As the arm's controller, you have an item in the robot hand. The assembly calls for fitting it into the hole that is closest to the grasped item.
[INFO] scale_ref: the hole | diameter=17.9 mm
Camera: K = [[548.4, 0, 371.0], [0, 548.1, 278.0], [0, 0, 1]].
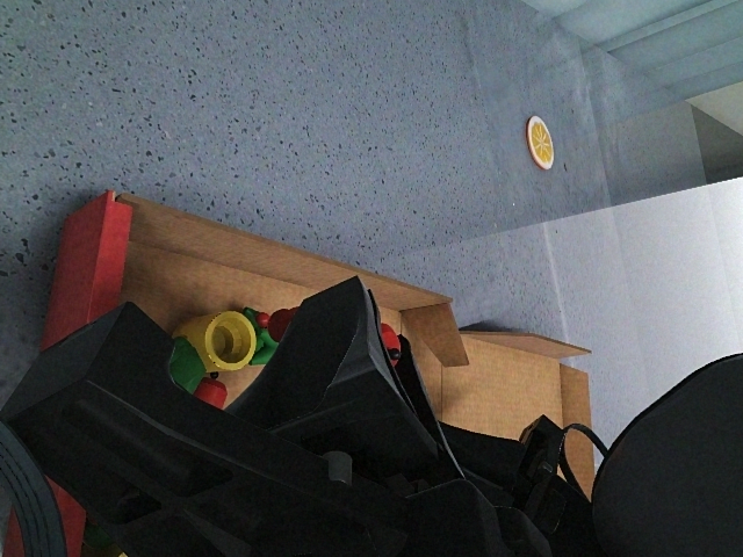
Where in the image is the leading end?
[279, 325]
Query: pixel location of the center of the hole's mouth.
[232, 340]
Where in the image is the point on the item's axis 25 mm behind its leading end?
[324, 336]
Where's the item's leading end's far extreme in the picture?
[293, 323]
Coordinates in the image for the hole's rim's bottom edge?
[234, 363]
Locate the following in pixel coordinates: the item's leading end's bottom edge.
[279, 341]
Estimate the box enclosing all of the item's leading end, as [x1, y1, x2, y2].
[265, 308, 293, 341]
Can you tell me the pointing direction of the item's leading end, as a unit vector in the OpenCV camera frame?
[-0.70, -0.09, 0.71]
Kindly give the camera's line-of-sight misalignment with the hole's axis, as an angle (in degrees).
34 deg
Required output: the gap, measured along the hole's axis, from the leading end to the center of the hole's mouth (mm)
35.6 mm
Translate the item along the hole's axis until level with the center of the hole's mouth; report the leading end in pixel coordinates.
[224, 333]
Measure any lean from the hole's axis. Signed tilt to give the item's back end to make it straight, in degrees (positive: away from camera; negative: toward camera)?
+5°
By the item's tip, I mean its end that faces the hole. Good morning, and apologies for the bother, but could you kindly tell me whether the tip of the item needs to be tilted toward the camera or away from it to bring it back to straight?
Toward
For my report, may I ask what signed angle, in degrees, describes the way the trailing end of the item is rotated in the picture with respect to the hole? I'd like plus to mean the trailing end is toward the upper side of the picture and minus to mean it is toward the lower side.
-14°
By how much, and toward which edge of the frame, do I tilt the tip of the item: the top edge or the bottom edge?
14° toward the bottom edge
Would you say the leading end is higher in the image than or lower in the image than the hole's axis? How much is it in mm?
Higher, 3.1 mm
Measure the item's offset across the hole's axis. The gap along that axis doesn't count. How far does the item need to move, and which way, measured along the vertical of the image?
3.1 mm toward the bottom
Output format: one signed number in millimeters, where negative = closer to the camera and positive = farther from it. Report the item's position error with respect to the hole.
-3.3
